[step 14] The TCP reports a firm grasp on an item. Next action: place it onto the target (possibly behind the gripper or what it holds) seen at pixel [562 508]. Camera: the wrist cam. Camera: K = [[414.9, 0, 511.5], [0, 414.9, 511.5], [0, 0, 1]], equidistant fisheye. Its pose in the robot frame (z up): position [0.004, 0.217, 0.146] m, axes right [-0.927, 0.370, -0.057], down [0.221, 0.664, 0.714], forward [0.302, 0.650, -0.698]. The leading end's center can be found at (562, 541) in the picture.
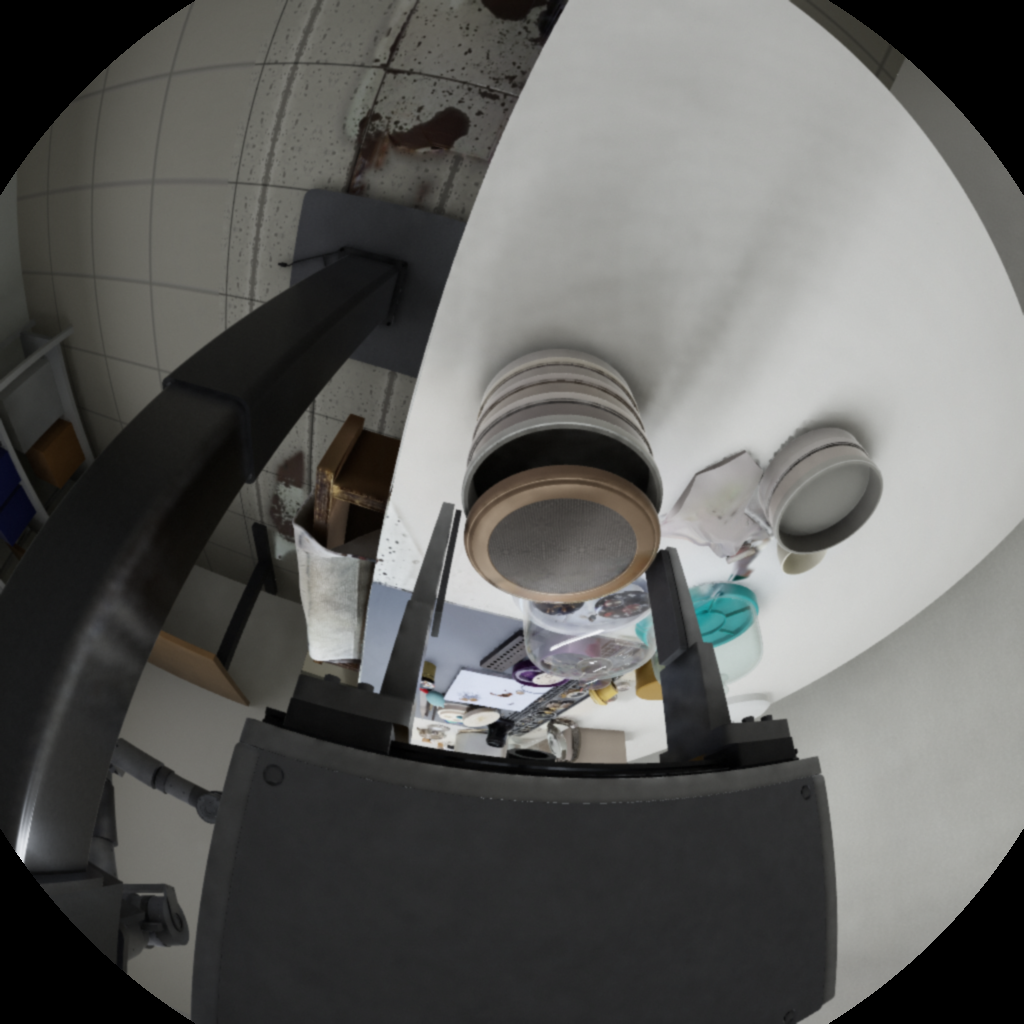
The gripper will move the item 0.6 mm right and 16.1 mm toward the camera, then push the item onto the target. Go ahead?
Yes. It's already straight, so go ahead.
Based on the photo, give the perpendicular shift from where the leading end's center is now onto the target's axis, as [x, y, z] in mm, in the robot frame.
[-4.8, -15.4, 0.0]
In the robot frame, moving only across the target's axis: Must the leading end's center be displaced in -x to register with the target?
Yes
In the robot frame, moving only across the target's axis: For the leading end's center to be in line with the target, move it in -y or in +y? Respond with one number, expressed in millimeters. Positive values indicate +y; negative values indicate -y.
-15.4
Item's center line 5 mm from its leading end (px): (562, 552)
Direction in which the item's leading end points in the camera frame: [0.05, -0.71, 0.70]
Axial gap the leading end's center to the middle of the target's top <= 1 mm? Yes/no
Yes
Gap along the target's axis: 0.9 mm
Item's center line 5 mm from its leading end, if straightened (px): (562, 552)
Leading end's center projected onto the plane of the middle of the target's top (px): (562, 539)
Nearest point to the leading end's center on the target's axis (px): (562, 510)
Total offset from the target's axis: 16.1 mm
